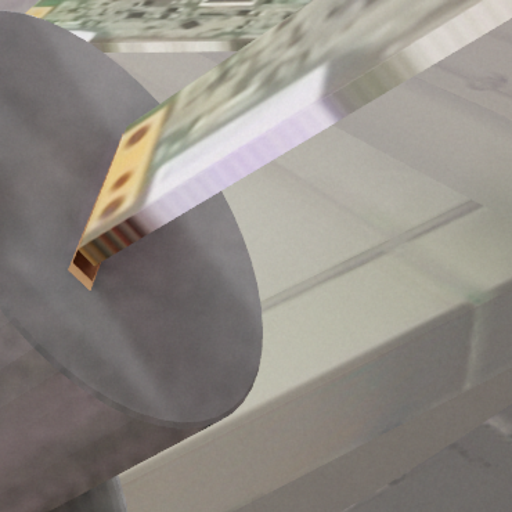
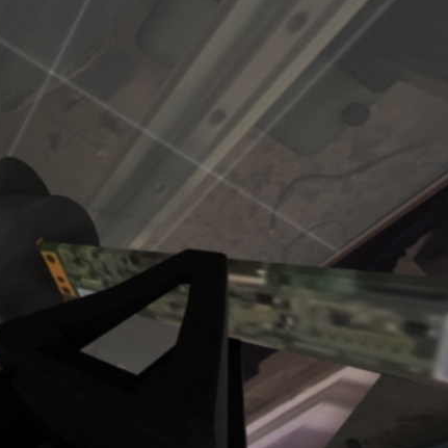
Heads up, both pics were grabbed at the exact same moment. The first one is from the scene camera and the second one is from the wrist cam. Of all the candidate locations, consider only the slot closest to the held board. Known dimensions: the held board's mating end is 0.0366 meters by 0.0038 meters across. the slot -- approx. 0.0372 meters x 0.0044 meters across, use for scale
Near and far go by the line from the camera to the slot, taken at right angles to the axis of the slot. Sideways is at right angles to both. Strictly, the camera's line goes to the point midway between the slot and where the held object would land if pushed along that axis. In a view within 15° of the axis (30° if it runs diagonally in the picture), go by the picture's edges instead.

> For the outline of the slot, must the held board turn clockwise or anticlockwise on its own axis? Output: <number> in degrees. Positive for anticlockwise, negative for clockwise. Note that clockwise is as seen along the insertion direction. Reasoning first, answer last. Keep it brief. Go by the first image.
Across its leading end, its midline runs from (102, 185) to (117, 200)
Matched to the slot, that would run from (102, 184) to (117, 201)
So it's rolled about 1° anticlockwise
Answer: -1
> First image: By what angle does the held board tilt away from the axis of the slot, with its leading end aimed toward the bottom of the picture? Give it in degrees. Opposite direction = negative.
-3
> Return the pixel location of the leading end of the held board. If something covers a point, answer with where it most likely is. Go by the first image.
(110, 193)
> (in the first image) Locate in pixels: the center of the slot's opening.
(107, 206)
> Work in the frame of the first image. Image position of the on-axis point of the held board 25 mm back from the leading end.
(229, 116)
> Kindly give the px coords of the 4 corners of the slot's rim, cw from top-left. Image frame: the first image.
(121, 140), (138, 157), (92, 281), (72, 262)
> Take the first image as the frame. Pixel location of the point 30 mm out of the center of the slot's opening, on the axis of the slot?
(247, 106)
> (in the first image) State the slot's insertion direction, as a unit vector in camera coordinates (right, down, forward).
[-0.65, 0.46, 0.60]
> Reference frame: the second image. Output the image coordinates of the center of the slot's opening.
(54, 271)
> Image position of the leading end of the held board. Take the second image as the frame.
(53, 271)
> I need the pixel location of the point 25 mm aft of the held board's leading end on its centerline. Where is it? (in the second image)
(91, 277)
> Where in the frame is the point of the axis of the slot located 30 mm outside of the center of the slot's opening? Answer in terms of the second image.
(98, 280)
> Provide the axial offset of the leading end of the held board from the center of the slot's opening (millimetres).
1.3
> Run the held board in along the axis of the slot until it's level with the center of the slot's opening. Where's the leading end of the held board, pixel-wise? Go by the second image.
(51, 270)
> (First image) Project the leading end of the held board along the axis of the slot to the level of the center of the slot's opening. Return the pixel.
(104, 196)
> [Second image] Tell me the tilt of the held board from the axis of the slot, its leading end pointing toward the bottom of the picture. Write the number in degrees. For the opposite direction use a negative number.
2
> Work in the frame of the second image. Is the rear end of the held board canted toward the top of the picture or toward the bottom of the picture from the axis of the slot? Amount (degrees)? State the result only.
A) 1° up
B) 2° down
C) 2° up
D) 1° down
C
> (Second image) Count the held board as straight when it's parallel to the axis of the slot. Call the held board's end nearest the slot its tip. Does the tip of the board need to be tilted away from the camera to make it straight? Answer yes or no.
yes
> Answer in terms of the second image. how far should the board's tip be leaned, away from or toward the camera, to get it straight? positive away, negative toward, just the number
+2°
